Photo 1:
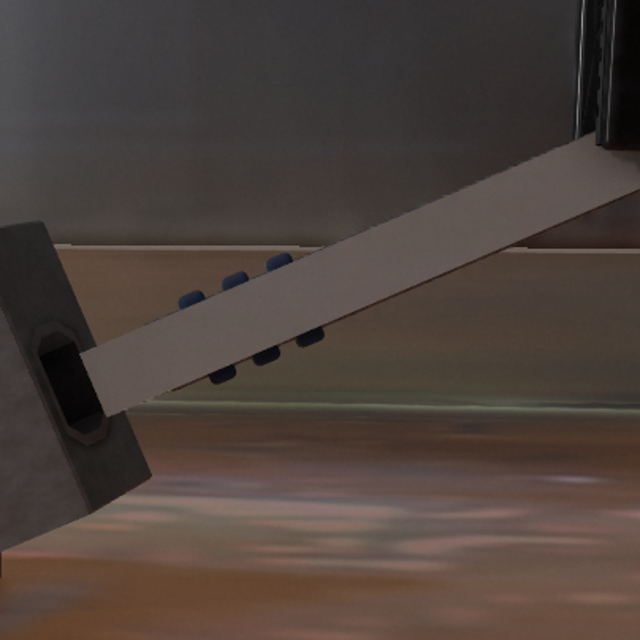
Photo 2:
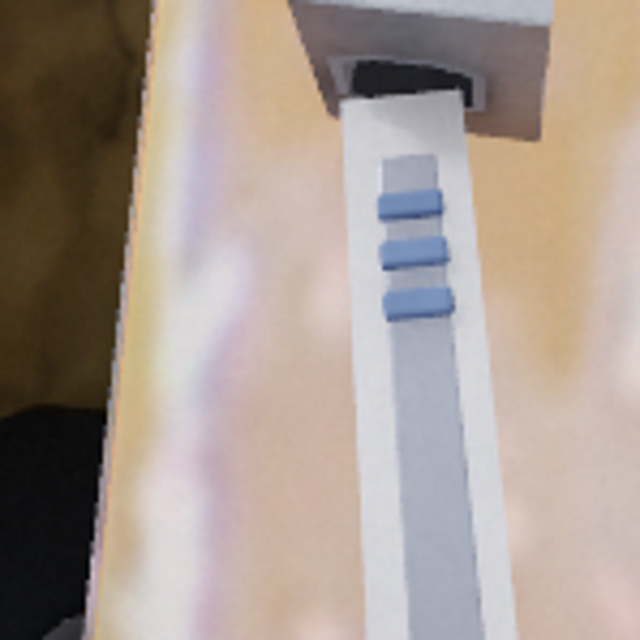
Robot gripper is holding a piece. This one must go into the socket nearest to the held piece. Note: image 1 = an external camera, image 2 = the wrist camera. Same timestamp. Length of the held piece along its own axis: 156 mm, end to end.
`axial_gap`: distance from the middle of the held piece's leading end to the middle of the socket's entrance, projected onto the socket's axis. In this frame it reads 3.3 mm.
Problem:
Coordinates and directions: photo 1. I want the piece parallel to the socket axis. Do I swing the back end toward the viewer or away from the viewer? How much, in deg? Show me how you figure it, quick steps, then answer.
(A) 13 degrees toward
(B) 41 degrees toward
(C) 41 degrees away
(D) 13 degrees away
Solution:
If it were straight, the piece would be seen about 75° from end-on
It's seen about 88° from end-on
Its back end leans 88 - 75 = 13° away from the viewer, so its leading end points toward the viewer
Answer: A
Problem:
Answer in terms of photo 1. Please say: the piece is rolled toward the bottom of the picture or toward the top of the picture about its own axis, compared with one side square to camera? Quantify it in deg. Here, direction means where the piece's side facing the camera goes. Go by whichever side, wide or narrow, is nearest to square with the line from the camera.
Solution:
1 degree up
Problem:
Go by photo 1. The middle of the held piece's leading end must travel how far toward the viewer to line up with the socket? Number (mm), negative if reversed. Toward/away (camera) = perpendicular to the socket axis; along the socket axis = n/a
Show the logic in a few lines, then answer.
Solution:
Photo 1: leading end at [95, 385], socket at [71, 382]
Photo 2: leading end at [403, 108], socket at [408, 85]
Let g be the gap along the axis, d the offset away from photo 1's camera, and s the offset downward in photo 1
s ≈ 1.9 mm
In photo 1 it looks 3.0 mm out along the axis: 0.96 g + 0.27 d = 3.0
In photo 2 it looks -0.2 mm across the axis (right is positive): 0.99 d + 0.16 s = -0.2
Solving: g = 3.3 mm, d = -0.5 mm
Answer: -0.5
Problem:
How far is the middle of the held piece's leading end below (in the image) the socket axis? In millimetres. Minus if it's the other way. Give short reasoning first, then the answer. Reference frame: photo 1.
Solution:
Leading end at [95, 385], socket at [71, 382]
Gap along the axis ≈ 3.3 mm
Pushed straight in, it lands at [75, 394]
Its miss has a component of 12.7 px toward the bottom of the picture
Scale that way ≈ 6.74 px/mm
Offset = 12.7 / 6.74 = 1.9 mm
Answer: +1.9
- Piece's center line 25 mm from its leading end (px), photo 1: [250, 319]
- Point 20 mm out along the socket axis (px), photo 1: [191, 330]
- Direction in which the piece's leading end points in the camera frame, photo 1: [-0.92, 0.39, 0.00]
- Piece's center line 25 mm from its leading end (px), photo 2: [416, 263]
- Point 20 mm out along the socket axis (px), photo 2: [387, 205]
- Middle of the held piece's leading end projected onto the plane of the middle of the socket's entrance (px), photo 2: [406, 89]
